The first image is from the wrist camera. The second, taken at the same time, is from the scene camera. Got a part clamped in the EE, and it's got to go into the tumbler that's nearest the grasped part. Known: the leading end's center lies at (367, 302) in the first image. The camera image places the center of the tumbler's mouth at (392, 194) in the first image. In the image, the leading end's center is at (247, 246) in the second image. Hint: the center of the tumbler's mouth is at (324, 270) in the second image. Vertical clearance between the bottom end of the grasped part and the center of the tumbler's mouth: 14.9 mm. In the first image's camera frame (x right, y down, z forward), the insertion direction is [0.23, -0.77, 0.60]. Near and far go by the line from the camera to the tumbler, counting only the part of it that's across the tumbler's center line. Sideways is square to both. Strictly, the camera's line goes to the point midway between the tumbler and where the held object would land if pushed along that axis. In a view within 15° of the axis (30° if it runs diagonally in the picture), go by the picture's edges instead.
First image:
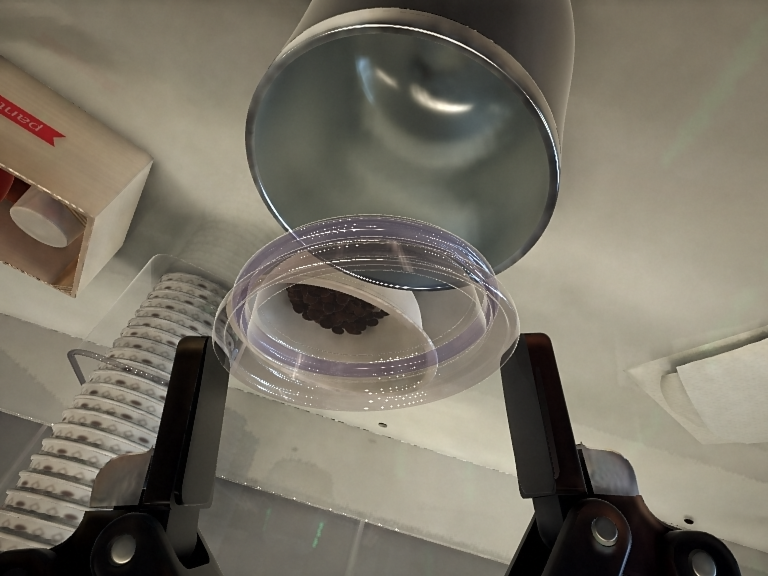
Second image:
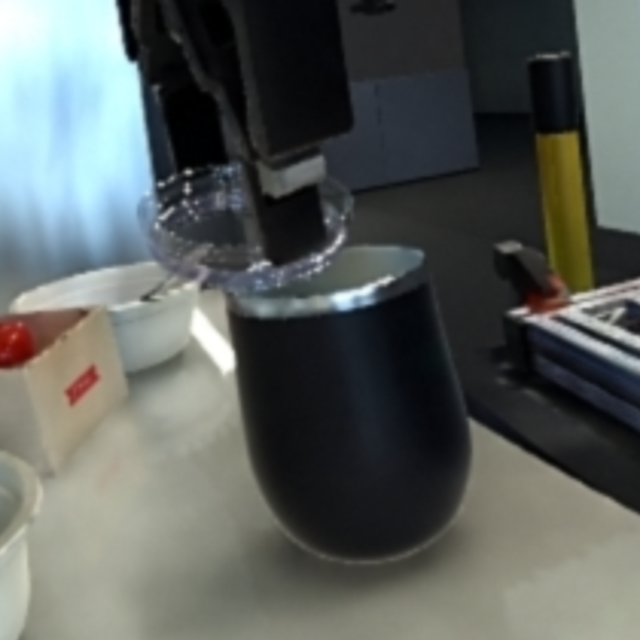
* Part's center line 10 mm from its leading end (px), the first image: (368, 332)
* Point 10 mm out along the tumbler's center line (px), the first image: (383, 220)
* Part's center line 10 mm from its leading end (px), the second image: (246, 220)
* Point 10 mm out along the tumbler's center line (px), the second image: (320, 243)
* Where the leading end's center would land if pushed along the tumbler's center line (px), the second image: (255, 287)
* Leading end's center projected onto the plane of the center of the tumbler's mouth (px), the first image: (379, 264)
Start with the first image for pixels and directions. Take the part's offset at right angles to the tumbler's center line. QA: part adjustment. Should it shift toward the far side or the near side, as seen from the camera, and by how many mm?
Near side, 28.2 mm
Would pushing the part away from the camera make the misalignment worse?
Yes
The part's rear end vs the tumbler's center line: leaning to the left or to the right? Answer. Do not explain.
Right
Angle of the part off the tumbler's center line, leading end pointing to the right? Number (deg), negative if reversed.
-16
